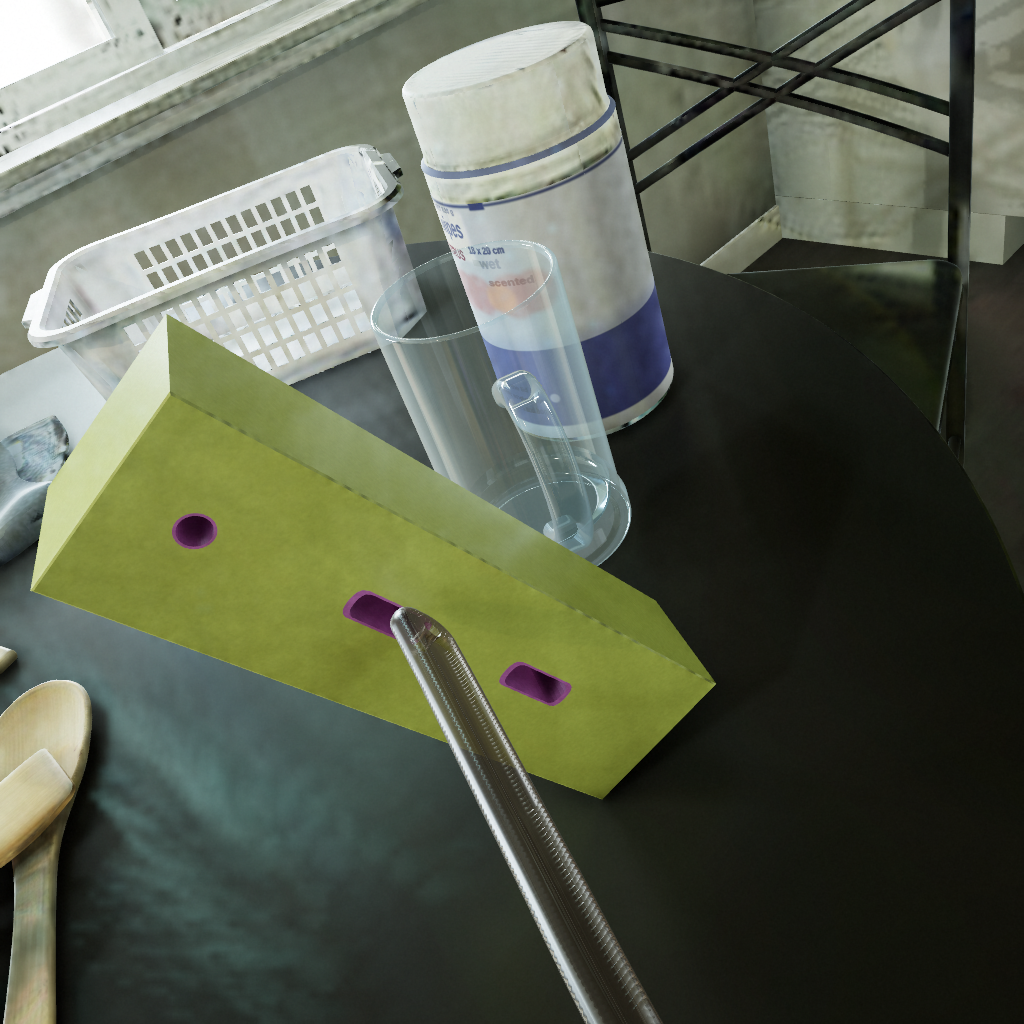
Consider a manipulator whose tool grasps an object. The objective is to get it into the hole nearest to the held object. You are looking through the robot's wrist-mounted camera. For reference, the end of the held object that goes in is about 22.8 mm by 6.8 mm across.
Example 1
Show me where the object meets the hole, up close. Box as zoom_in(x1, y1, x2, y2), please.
zoom_in(220, 520, 530, 830)
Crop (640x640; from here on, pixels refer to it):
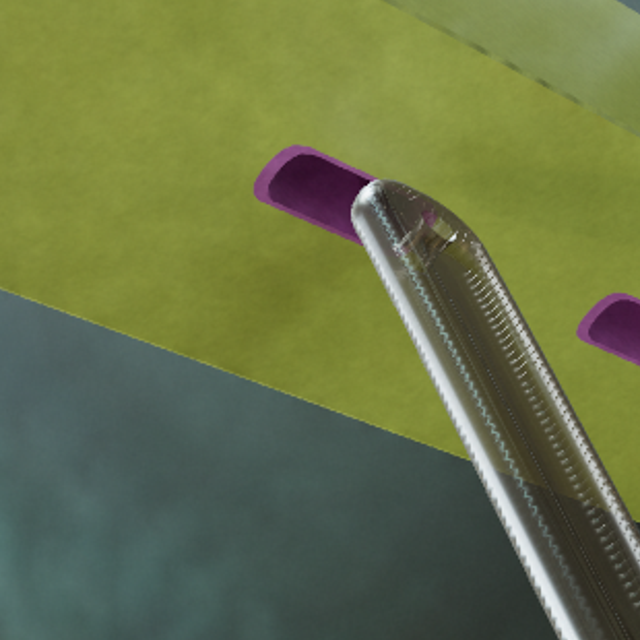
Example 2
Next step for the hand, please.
Swing the object's tail end 4° to the left, pivoting on its leading end. Roll it 2° anticlockwise, as seen from its tail end. Shift the object 7.5 mm to the left. Then push it straight in.
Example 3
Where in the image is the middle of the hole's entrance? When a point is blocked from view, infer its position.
[347, 202]
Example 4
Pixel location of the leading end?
[401, 199]
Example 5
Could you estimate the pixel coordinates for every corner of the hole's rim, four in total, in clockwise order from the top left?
[297, 147], [433, 209], [394, 254], [258, 195]
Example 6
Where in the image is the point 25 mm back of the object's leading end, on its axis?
[455, 305]
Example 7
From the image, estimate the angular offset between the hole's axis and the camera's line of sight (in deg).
41°
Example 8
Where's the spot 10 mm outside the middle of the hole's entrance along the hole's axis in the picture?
[362, 245]
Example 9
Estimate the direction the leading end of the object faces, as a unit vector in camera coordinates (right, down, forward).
[-0.38, -0.49, 0.78]
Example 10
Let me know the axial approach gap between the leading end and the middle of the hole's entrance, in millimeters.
4.5 mm
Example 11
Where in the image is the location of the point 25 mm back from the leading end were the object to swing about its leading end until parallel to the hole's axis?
[443, 313]
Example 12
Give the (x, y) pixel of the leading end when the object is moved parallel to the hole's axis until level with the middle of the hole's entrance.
[394, 181]
